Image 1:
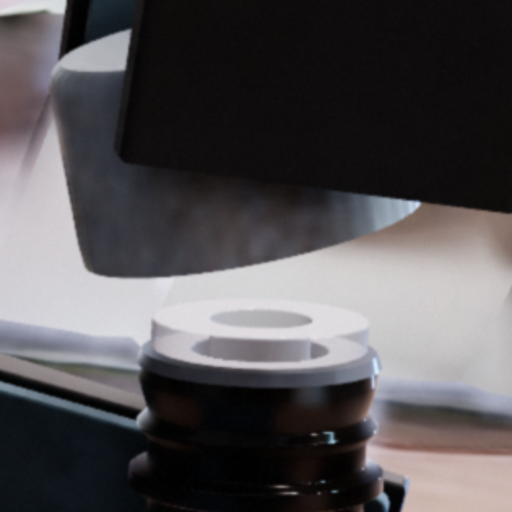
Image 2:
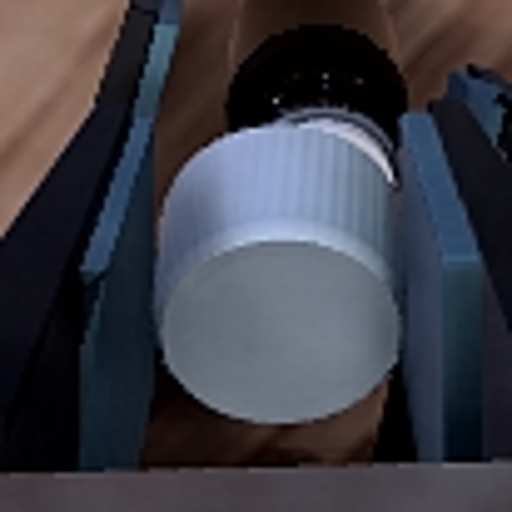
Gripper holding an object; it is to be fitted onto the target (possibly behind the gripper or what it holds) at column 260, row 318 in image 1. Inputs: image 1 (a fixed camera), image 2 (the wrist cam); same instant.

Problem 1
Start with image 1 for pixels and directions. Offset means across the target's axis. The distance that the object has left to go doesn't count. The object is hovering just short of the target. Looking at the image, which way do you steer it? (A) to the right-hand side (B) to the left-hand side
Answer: A

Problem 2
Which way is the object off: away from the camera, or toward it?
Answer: away

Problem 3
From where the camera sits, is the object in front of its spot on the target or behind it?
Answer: behind

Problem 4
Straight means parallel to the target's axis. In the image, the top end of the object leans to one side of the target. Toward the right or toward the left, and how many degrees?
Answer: Toward the left, 13°

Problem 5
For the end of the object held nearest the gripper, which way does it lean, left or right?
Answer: left

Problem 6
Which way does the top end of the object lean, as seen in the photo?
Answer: Left
